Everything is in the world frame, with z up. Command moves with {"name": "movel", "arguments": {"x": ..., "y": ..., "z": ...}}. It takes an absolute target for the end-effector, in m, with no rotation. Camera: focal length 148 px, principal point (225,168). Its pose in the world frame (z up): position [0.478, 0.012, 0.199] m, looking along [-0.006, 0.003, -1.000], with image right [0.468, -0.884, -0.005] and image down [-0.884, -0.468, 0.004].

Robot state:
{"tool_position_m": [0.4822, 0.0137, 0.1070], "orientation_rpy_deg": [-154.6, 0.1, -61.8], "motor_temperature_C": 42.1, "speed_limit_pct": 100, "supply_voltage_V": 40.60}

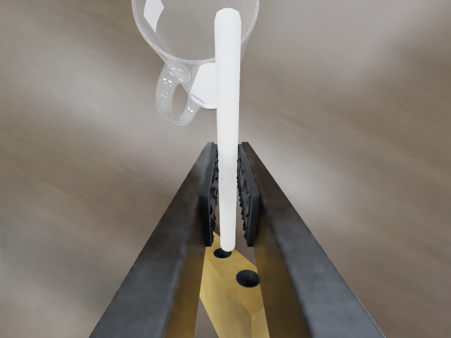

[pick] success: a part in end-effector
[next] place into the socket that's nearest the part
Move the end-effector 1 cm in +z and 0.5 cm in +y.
{"name": "movel", "arguments": {"x": 0.4822, "y": 0.0187, "z": 0.1170}}
